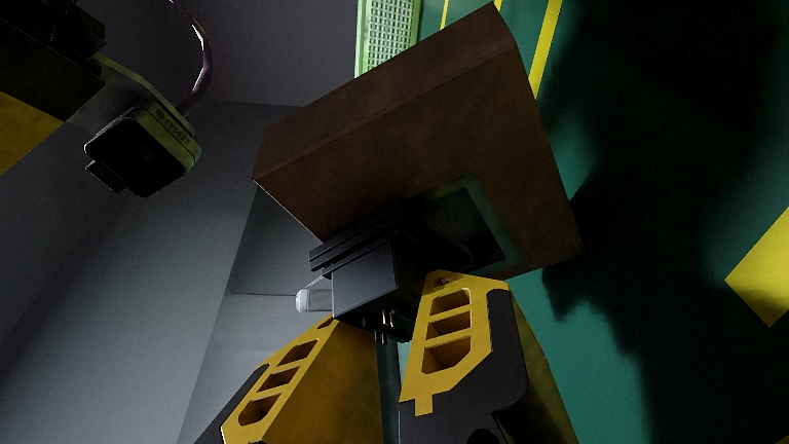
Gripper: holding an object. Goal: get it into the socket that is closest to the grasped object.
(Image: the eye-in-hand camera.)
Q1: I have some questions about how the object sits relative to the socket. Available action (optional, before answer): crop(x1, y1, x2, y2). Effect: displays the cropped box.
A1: crop(210, 30, 580, 400)
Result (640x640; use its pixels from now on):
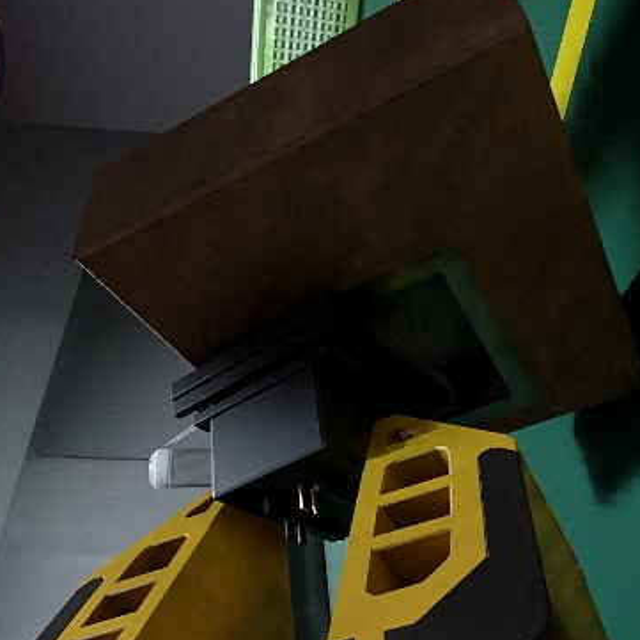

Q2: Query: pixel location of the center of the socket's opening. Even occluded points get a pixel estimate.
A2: [386, 376]

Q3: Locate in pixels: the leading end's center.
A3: [315, 381]

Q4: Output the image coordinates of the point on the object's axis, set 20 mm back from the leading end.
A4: [325, 464]

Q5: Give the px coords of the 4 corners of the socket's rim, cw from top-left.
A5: [245, 353], [440, 271], [513, 396], [345, 455]

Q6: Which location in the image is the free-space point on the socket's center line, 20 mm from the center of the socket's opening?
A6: [397, 450]

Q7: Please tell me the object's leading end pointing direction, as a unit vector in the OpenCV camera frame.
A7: [-0.11, -0.80, 0.59]

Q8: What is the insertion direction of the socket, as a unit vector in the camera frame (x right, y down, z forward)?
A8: [-0.06, -0.73, 0.68]

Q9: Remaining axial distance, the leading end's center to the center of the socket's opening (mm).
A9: 4 mm

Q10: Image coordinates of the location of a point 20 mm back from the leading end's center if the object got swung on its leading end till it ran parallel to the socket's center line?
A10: [320, 459]

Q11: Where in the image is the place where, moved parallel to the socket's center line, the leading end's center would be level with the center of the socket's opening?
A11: [314, 367]

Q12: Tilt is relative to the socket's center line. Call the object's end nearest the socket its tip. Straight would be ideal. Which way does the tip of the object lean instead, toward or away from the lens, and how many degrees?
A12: Toward the lens, 7°

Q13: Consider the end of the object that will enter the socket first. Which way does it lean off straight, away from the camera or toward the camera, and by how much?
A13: Toward the camera, 7°

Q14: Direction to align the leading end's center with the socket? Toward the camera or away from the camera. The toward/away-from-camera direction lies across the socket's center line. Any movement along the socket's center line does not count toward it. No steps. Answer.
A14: away

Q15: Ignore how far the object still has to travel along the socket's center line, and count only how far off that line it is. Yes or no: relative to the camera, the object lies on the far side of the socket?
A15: No

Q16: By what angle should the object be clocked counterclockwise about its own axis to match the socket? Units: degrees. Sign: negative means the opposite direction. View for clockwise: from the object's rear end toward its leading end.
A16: -10

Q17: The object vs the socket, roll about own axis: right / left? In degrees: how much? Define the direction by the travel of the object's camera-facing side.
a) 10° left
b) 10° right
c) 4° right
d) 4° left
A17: a

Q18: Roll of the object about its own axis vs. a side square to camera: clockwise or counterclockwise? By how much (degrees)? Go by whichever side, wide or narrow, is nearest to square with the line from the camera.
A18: counterclockwise, 35°

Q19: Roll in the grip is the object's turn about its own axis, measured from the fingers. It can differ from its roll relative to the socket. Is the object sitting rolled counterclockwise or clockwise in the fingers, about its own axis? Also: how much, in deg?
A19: counterclockwise, 10°

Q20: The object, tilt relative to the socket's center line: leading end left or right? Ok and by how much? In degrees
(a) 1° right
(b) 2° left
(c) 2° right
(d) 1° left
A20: b

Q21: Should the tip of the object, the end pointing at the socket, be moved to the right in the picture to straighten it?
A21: Yes
